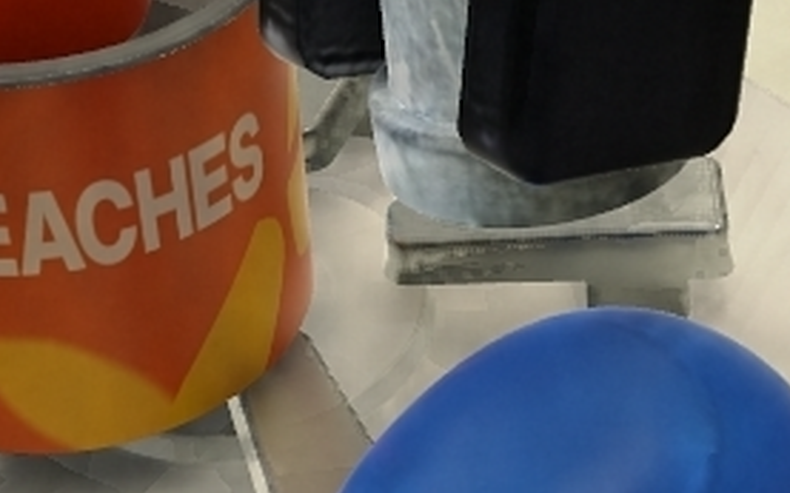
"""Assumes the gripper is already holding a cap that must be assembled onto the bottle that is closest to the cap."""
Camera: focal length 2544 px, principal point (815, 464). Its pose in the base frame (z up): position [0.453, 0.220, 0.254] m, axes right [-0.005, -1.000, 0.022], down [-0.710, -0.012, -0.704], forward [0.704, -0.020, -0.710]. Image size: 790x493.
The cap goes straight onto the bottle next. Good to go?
No. Tilt the cap's back end 4° right and 11° closer to the camera, pivoting on its lower end. Shift the cap 2 mm right and 7 mm closer to the camera. Then slide it straight on.
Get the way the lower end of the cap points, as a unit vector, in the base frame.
[-0.18, -0.10, -0.98]
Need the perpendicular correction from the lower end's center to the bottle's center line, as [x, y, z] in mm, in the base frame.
[-7.0, -3.0, 0.0]
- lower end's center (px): (541, 152)
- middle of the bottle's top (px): (583, 378)
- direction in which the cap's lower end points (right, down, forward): [0.08, 0.82, 0.57]
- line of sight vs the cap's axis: 63°
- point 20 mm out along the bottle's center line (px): (572, 190)
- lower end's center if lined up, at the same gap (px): (573, 208)
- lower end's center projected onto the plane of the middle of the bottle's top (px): (552, 321)
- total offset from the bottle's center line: 8 mm
